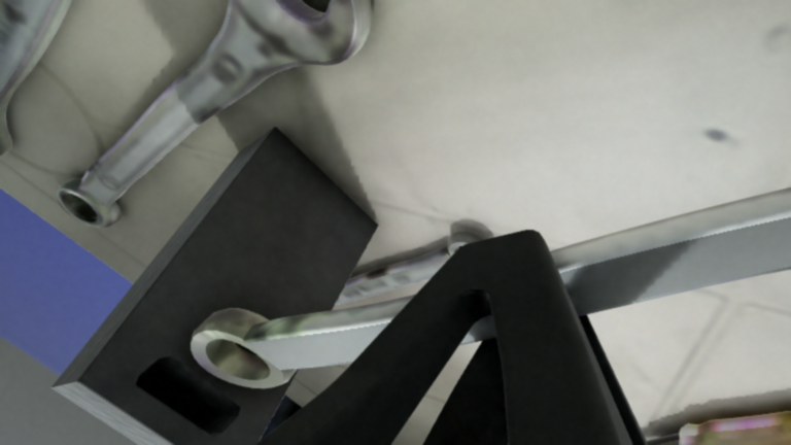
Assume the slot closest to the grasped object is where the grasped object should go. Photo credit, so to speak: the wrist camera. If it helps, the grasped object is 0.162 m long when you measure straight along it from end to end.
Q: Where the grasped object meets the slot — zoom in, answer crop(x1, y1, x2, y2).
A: crop(60, 65, 440, 445)
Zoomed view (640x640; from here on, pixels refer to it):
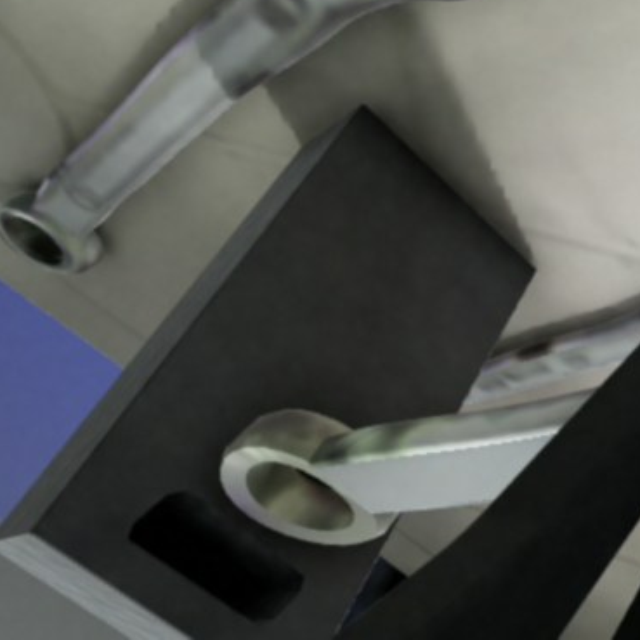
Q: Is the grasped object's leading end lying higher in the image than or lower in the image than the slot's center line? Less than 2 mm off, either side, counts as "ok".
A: higher
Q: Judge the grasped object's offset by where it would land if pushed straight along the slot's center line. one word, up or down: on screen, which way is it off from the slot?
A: up
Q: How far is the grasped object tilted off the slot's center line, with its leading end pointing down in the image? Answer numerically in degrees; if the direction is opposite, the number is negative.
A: +0.9
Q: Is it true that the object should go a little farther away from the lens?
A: No
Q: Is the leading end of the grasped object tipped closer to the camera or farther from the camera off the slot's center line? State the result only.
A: closer
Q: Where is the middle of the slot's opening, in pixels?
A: (221, 556)
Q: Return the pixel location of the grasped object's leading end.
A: (251, 490)
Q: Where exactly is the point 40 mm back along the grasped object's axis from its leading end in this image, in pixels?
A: (485, 438)
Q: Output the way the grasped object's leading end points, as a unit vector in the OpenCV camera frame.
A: [-0.83, 0.25, 0.49]
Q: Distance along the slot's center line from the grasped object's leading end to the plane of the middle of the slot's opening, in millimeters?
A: 7.3 mm
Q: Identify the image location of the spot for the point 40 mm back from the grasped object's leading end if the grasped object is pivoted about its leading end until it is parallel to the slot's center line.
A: (408, 454)
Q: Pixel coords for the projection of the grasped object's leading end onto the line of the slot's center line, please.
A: (244, 553)
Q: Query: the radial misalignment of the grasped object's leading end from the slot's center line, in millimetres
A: 8.4 mm
